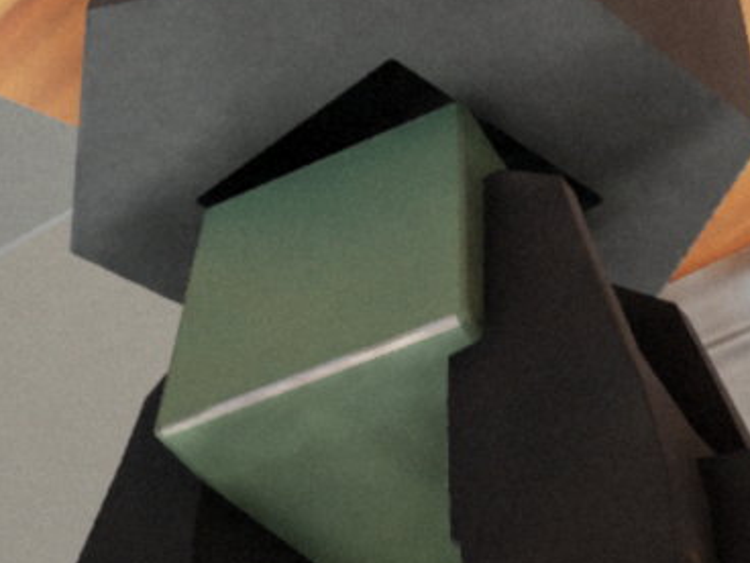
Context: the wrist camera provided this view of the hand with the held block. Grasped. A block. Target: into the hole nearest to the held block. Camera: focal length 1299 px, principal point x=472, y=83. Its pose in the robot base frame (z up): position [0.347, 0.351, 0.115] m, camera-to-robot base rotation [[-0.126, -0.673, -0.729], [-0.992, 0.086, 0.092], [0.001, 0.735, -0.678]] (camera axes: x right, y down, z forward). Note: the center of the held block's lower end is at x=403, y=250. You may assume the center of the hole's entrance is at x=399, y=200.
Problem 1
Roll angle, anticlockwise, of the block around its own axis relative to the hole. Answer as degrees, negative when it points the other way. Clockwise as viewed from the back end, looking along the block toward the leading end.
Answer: -18
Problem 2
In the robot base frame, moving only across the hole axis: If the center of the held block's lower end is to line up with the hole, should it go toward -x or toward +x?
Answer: +x
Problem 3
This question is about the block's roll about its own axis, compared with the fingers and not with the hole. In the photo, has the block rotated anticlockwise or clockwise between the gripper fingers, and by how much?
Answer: It has rotated 8° clockwise between the fingers.
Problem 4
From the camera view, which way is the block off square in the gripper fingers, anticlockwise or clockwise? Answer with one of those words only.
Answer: clockwise
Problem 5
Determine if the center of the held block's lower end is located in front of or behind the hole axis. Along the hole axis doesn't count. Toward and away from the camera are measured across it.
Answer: behind
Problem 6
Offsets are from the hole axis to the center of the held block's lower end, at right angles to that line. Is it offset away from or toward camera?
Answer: Away
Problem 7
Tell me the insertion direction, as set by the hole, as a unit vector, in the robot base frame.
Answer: [0.00, 0.00, -1.00]
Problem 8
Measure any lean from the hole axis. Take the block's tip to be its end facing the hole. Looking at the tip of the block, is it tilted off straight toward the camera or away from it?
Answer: Away
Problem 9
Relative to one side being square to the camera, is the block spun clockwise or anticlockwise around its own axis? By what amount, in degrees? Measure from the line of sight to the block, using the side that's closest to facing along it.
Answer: anticlockwise, 31°
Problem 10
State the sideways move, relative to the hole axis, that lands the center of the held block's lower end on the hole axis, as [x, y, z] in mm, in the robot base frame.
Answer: [2.6, 0.1, 0.0]
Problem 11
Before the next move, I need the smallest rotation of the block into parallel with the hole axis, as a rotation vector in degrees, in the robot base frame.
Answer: [-2, -11, 0]
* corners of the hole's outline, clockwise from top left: x=193, y=201, x=391, y=57, x=606, y=199, x=406, y=313
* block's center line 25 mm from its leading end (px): x=395, y=448
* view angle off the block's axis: 43°
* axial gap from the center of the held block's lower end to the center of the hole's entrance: 4.5 mm
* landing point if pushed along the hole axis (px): x=404, y=215
